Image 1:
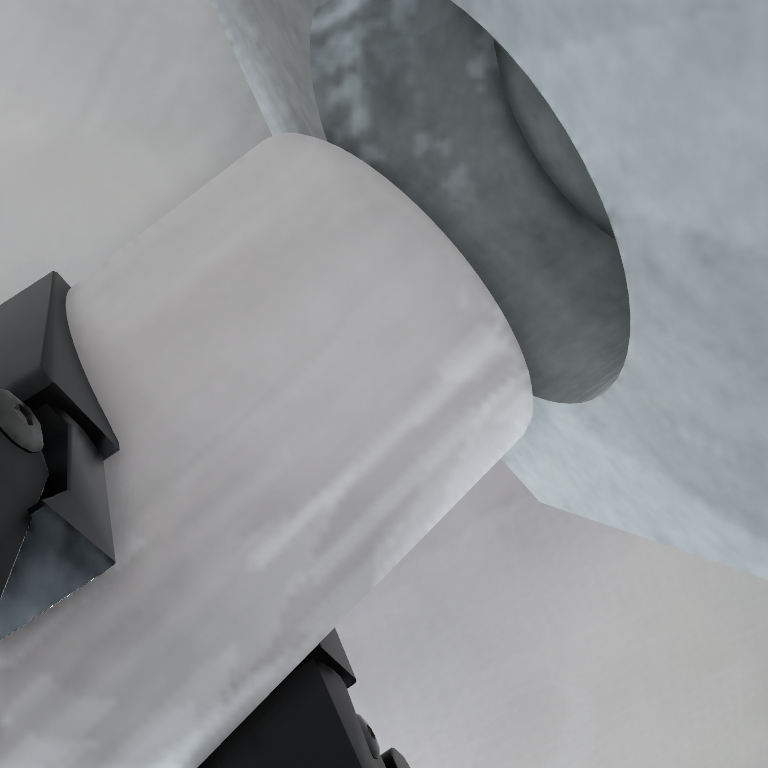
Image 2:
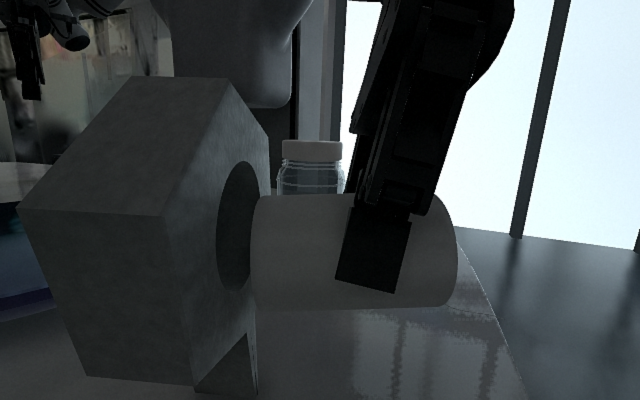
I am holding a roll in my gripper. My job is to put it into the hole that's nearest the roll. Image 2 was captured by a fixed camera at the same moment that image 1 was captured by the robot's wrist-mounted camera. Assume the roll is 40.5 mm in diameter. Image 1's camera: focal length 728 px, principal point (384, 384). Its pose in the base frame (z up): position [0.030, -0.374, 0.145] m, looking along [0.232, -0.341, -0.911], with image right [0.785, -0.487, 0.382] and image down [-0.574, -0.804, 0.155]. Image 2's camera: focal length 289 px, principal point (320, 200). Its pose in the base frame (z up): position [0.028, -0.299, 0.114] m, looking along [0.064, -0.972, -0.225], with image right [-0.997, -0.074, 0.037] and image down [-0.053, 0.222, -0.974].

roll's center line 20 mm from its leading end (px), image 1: (253, 418)
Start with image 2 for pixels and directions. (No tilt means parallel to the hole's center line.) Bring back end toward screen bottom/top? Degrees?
Toward screen bottom, 5°
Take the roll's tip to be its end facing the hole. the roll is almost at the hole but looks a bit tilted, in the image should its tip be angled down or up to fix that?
its tip should be angled up.
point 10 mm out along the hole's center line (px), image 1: (361, 273)
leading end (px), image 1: (393, 293)
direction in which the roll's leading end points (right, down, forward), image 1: [0.71, -0.66, 0.25]
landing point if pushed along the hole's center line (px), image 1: (425, 271)
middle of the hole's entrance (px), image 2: (243, 225)
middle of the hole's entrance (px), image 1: (448, 214)
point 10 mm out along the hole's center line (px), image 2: (273, 227)
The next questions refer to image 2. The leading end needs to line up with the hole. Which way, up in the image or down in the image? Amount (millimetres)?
8.5 mm up
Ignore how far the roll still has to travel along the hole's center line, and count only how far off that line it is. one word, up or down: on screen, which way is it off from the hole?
down
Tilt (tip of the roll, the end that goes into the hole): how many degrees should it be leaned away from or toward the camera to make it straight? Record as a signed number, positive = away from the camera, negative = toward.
4°
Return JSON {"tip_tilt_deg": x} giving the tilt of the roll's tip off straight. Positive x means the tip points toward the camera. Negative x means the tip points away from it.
{"tip_tilt_deg": 4}
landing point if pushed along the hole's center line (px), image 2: (249, 251)
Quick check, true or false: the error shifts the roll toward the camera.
False
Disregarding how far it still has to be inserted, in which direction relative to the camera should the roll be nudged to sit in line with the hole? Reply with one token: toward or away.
toward
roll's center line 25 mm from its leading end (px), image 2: (331, 250)
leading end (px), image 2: (261, 252)
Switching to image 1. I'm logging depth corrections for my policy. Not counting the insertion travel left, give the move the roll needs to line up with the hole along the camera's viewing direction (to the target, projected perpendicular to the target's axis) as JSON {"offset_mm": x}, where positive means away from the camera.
{"offset_mm": -12.8}
